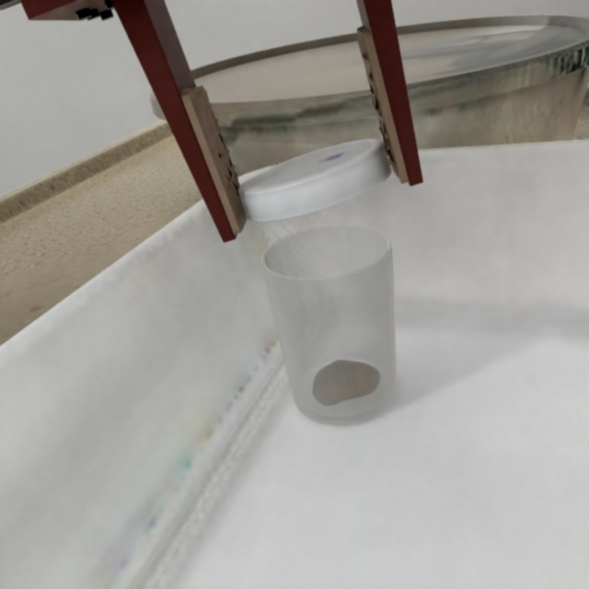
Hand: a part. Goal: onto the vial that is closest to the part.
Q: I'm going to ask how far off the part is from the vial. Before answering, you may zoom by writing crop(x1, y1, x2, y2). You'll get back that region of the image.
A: crop(210, 150, 450, 390)
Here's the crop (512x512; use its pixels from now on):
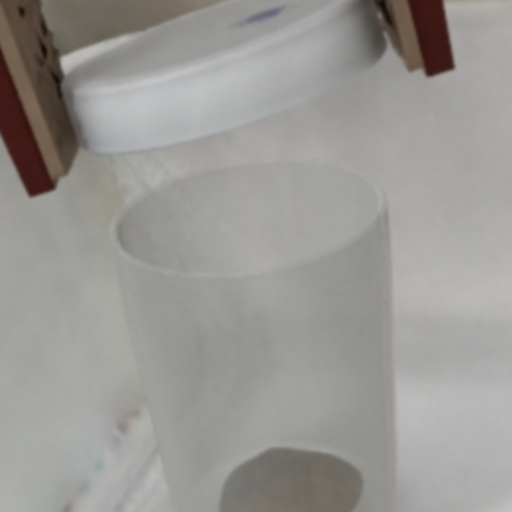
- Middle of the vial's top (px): (246, 210)
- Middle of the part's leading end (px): (230, 93)
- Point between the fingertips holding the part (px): (234, 103)
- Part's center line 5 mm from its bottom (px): (219, 58)
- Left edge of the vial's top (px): (107, 230)
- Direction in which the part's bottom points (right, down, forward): [0.31, 0.89, 0.34]
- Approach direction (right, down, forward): [0.15, 0.88, 0.46]
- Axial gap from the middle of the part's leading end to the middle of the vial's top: 17 mm
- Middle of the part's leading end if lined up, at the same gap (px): (230, 93)
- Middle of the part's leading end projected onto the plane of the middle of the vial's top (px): (247, 210)
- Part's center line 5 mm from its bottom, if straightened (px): (226, 57)
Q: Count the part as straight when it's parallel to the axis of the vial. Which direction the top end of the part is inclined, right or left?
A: It is inclined to the left.
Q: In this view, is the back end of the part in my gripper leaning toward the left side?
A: Yes
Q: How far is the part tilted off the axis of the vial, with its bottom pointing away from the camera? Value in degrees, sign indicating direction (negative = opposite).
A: -6.3
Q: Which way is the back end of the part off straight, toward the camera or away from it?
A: Away from the camera, by 6.3°.
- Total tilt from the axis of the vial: 11.4 degrees
